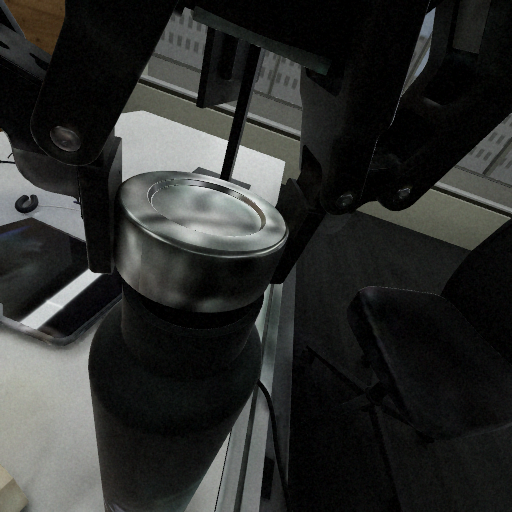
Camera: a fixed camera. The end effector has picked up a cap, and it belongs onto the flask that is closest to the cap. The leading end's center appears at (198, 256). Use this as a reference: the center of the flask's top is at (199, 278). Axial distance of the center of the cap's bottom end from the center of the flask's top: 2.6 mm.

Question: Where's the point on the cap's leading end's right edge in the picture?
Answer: (269, 272)
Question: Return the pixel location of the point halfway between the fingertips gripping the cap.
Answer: (194, 268)
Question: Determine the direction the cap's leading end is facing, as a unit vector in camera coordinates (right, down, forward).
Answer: [-0.30, 0.80, 0.53]
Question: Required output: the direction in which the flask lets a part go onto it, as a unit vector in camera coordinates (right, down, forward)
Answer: [-0.29, 0.78, 0.55]
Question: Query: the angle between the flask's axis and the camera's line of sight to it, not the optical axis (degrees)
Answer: 48.2 degrees
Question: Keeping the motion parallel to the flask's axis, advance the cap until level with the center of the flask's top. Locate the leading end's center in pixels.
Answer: (197, 261)
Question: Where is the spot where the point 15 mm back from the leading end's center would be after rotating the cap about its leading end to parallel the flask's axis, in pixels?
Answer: (206, 222)
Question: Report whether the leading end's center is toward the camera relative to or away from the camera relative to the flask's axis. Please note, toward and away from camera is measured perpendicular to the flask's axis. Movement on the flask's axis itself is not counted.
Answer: away
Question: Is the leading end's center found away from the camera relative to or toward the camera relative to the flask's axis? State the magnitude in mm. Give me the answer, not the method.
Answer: away, 9 mm
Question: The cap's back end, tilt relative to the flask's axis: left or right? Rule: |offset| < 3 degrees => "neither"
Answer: neither
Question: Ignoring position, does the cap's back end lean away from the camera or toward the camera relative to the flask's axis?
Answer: away
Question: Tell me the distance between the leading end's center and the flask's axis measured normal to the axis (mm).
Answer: 10 mm
